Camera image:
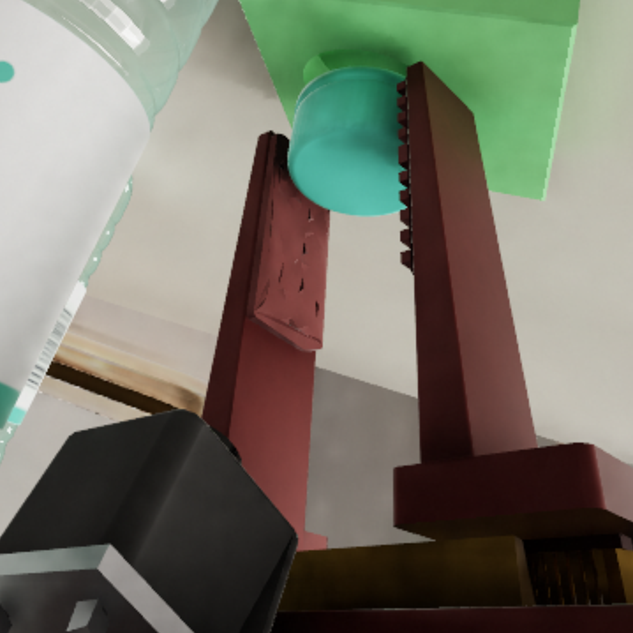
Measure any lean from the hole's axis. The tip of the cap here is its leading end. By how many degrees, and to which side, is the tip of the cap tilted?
8.1° to the left

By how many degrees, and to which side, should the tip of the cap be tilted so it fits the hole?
8.1° to the right

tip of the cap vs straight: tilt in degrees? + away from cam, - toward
+14.9°

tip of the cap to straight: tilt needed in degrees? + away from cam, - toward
-14.9°
